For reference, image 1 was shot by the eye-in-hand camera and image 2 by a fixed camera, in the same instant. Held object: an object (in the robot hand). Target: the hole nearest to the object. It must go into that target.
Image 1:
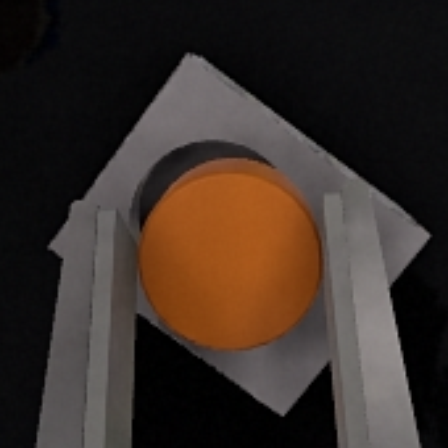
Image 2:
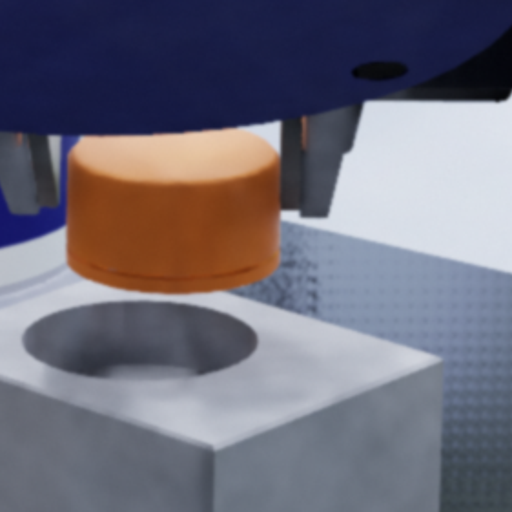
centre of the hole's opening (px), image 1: (213, 224)
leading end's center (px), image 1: (233, 240)
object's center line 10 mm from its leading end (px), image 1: (231, 252)
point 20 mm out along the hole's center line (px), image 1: (205, 247)
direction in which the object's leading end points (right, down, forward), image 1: [0.04, -0.15, 0.99]
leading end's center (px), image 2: (172, 262)
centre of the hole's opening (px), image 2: (140, 339)
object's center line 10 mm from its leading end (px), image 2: (173, 199)
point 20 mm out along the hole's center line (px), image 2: (140, 214)
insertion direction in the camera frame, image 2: [0.00, 0.94, 0.33]
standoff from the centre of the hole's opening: 12.8 mm
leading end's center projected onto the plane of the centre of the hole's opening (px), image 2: (172, 341)
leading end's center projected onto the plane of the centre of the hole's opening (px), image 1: (236, 226)

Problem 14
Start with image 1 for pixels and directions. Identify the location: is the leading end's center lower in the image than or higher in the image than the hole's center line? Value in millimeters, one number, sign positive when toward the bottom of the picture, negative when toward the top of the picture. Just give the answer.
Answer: 0.4

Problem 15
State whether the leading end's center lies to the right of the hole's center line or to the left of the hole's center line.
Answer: right

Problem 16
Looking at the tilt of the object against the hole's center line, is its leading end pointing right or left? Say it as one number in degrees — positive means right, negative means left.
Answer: 0

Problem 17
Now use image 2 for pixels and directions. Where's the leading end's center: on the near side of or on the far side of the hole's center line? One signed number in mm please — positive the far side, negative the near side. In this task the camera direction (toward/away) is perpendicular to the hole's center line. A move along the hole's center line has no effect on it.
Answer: -0.9

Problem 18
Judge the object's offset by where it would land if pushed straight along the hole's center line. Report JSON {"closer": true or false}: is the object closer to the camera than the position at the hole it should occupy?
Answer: {"closer": true}
